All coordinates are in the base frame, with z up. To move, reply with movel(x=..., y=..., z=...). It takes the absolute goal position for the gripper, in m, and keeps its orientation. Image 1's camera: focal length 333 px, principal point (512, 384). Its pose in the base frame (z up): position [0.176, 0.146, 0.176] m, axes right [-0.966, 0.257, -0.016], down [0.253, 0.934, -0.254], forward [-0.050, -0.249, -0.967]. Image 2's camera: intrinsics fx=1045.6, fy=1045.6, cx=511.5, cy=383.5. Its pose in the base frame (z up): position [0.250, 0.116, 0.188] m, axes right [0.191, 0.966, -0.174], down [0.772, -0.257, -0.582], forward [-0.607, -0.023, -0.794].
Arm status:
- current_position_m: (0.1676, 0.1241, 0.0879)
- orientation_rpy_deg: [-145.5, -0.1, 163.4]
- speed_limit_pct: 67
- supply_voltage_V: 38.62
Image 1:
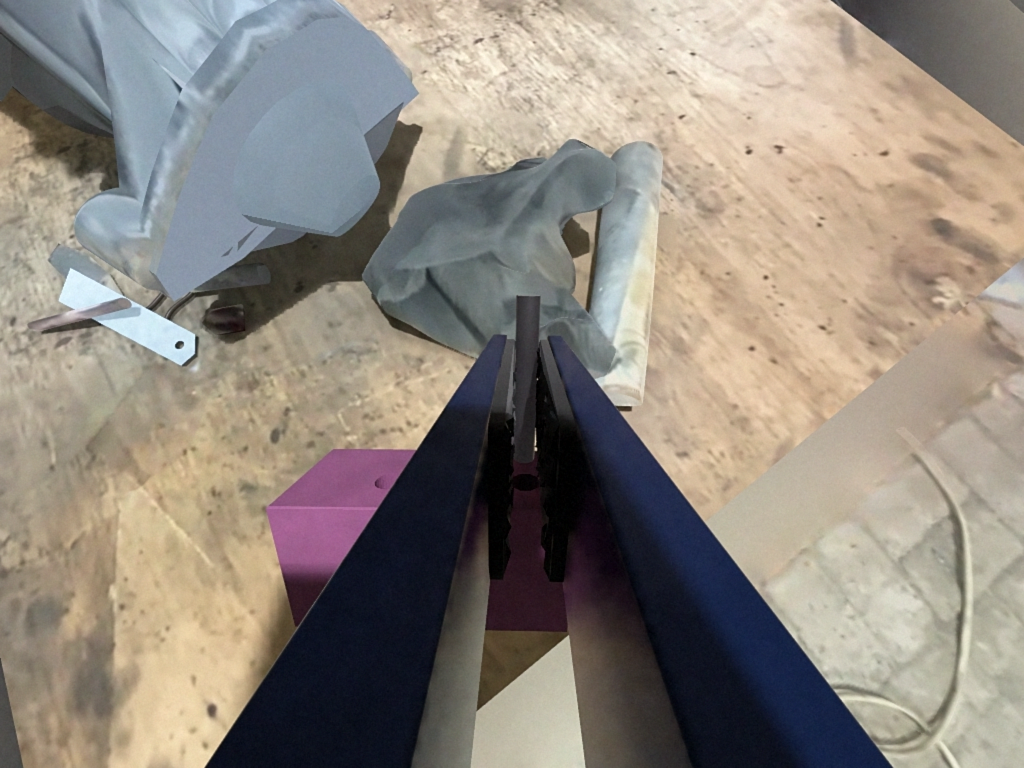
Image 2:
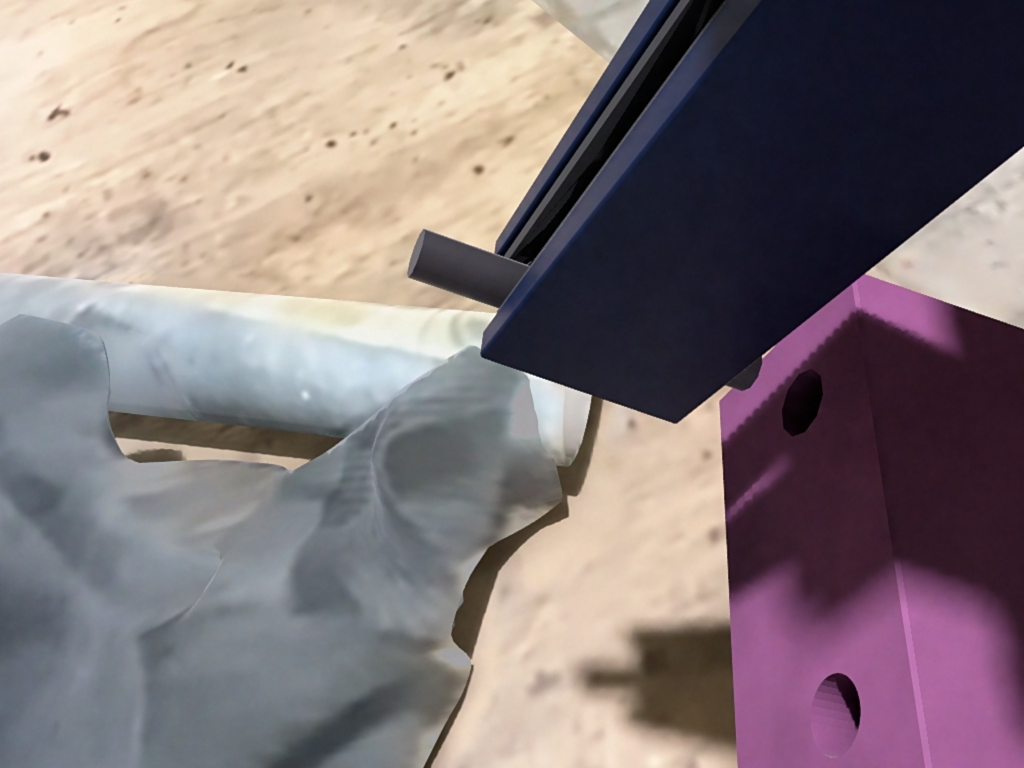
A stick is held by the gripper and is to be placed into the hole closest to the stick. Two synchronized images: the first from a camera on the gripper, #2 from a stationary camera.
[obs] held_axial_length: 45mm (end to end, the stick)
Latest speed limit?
67%

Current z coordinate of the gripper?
0.0879

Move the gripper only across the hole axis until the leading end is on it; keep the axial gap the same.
movel(x=0.1665, y=0.1222, z=0.0844)
